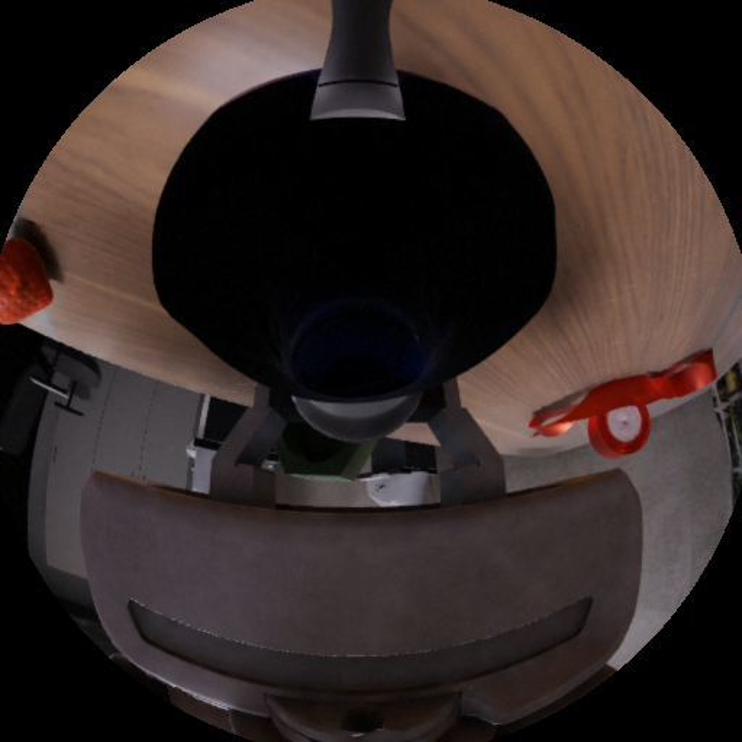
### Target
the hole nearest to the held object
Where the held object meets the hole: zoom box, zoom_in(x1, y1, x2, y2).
zoom_in(230, 160, 610, 540)
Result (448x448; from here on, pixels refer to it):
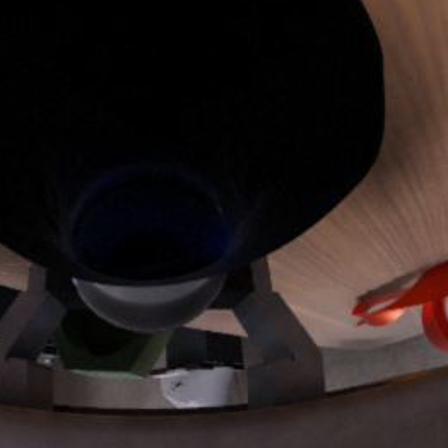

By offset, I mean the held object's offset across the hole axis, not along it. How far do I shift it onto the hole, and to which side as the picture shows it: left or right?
26.8 mm to the left

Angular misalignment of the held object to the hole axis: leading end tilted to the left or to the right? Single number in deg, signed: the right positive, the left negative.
-9.9

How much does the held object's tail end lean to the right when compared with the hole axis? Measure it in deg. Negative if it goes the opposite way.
+9.9

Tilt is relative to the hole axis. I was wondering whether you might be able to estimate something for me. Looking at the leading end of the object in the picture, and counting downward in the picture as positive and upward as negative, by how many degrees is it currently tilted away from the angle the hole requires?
-13.4°

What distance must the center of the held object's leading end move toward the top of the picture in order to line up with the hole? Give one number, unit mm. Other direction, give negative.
-5.1

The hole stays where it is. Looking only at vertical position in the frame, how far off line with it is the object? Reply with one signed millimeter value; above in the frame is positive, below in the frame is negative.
+5.1 mm
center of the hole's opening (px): (99, 314)
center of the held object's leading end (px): (149, 284)
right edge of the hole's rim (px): (141, 313)
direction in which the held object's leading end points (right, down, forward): [-0.05, 0.24, 0.97]
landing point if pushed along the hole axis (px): (158, 302)
